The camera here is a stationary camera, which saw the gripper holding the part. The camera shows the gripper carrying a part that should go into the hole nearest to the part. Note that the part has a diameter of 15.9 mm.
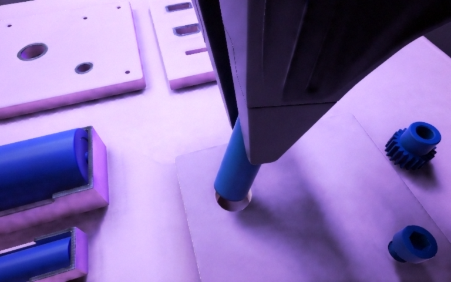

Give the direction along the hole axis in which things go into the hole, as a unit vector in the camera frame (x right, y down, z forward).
[0.02, 0.58, 0.81]
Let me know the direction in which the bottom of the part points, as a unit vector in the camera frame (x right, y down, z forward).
[-0.28, 0.78, 0.56]
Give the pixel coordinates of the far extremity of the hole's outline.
[233, 178]
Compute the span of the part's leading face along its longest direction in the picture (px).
35 px
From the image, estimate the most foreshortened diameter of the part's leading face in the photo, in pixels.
24 px
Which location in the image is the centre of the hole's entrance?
[233, 194]
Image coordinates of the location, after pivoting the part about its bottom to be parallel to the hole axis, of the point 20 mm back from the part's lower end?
[230, 166]
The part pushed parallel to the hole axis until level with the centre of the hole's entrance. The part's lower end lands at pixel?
[230, 196]
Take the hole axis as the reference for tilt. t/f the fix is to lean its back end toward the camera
true
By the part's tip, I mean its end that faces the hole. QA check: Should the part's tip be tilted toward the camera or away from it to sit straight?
The tip should be tilted 20° away from the camera.
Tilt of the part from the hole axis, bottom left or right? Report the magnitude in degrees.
left, 17°
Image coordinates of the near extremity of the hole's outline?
[233, 211]
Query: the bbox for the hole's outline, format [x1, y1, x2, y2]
[215, 178, 251, 211]
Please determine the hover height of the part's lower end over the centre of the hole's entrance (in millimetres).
8.8 mm
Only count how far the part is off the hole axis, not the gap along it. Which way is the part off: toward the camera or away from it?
Toward the camera, 1.3 mm.
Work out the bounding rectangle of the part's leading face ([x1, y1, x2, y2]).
[213, 176, 247, 202]
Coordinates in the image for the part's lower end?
[230, 188]
